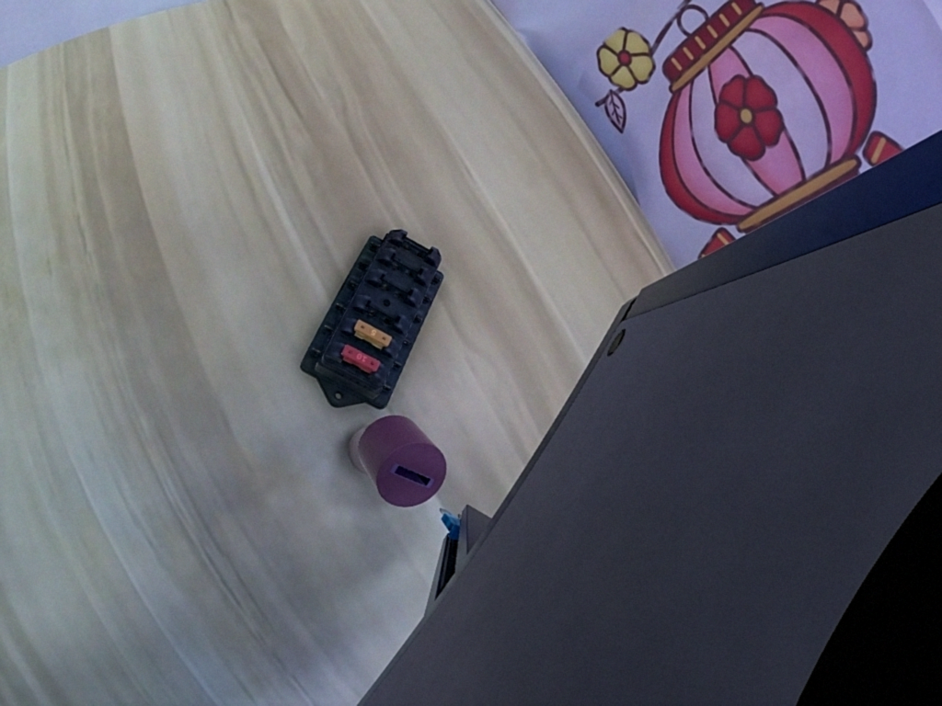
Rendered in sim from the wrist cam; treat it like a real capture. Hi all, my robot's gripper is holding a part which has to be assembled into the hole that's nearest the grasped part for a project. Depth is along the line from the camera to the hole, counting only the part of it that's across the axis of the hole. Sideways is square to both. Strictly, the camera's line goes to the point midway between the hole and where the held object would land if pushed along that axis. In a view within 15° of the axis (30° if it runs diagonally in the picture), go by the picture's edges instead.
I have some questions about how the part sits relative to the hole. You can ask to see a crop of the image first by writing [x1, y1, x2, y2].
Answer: [380, 460, 490, 570]
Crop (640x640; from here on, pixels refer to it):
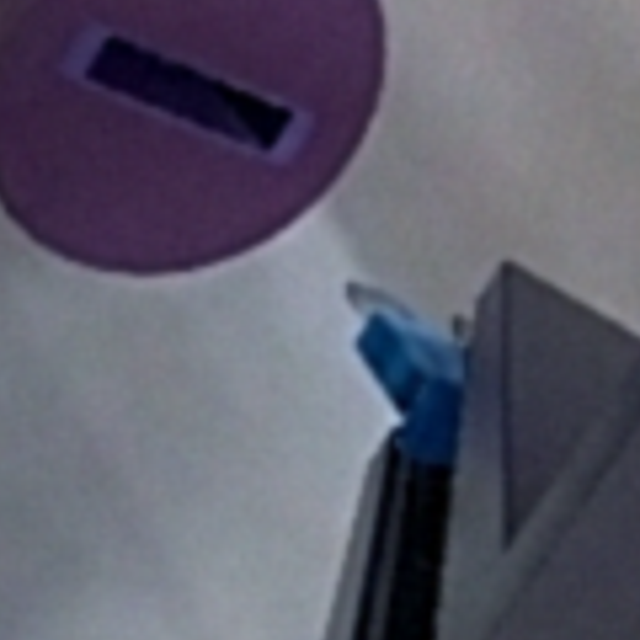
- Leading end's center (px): [420, 307]
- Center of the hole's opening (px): [190, 95]
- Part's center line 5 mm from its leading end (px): [450, 344]
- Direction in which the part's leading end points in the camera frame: [-0.43, -0.24, 0.87]
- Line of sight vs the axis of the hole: 37°
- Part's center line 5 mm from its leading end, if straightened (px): [452, 346]
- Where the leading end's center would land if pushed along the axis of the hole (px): [251, 98]
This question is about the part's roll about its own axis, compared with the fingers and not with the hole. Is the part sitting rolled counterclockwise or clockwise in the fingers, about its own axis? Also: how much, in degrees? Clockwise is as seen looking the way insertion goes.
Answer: Counterclockwise, 2°
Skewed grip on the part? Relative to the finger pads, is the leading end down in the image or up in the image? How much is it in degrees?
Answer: 0°
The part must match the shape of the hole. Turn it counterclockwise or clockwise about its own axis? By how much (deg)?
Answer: Clockwise, 3°
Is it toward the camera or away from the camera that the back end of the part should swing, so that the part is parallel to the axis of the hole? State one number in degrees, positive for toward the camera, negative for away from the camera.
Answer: -3
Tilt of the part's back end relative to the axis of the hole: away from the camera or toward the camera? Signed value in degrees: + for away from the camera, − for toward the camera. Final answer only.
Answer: -3
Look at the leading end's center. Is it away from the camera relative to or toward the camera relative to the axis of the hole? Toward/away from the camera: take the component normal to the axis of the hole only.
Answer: Away
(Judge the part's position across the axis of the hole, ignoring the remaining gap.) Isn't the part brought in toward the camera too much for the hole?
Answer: No
